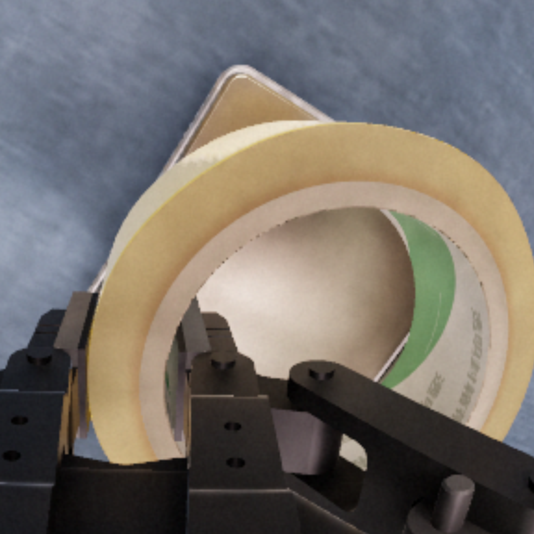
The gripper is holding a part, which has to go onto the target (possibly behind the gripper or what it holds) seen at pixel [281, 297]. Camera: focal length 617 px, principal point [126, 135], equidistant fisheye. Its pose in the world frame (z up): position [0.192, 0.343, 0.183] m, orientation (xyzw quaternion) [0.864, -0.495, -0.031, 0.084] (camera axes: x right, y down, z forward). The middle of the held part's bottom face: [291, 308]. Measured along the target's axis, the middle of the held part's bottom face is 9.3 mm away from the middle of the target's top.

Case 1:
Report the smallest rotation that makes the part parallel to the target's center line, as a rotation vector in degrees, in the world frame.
[7, -5, 0]
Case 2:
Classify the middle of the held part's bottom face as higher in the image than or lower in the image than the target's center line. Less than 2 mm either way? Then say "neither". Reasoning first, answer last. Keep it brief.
Leading end at [291, 308], target at [281, 297]
Gap along the axis ≈ 9.3 mm
Pushed straight on, it lands at [282, 295]
Its miss has a component of 1.5 px up in the image
Scale that way ≈ 2.99 px/mm
Offset = 1.5 / 2.99 = 0.5 mm
Answer: neither
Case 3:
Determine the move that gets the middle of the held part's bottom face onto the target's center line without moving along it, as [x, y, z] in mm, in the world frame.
[-0.7, 0.2, 0.0]
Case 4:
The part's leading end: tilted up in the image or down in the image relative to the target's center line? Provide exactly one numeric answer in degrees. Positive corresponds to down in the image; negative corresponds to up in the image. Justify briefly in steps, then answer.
Leading end at [291, 308]
30 mm back along its center line: [318, 347]
If it were straight, that would be at [324, 360]
The difference has a component of 14.0 px up in the image
At about 3.52 px/mm, that's 14.0 / 3.52 = 4.0 mm
Its rear end leans asin(4.0 / 30) = 8° that way, so its leading end points down in the image
Answer: 8
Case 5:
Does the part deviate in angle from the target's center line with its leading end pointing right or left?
right
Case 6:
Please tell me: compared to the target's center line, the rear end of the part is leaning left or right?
left
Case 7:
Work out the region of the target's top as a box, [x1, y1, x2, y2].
[53, 64, 481, 465]
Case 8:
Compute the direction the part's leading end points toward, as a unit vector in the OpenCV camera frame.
[0.03, -0.04, 1.00]
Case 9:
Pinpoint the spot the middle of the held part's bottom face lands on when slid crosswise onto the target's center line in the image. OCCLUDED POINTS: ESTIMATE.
[289, 310]
